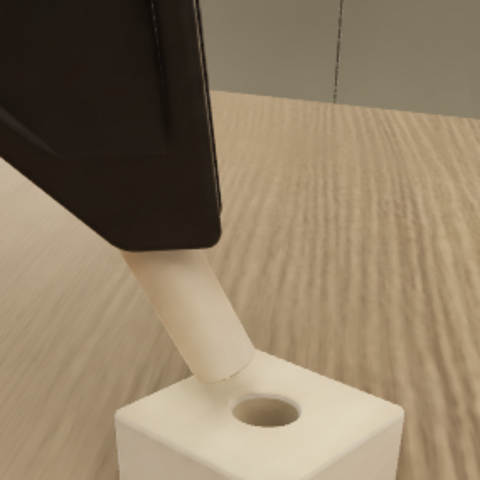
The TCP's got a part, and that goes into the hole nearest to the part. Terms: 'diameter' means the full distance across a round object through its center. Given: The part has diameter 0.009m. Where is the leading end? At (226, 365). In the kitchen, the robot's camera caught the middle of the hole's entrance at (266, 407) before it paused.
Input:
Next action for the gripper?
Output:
Tilt the part's tail end 28 degrees right, pivoting on its leading end. Shift the part 5.5 mm right and 2.4 mm toward the camera. Then guide it straight in.
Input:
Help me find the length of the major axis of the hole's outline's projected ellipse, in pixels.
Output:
69
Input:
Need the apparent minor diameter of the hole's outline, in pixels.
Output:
33
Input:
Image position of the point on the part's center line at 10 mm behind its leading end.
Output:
(190, 302)
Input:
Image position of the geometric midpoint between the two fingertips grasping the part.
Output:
(169, 234)
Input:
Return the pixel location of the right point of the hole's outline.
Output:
(300, 408)
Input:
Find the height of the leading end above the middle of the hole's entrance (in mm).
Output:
4.9
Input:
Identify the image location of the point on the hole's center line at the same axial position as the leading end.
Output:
(267, 375)
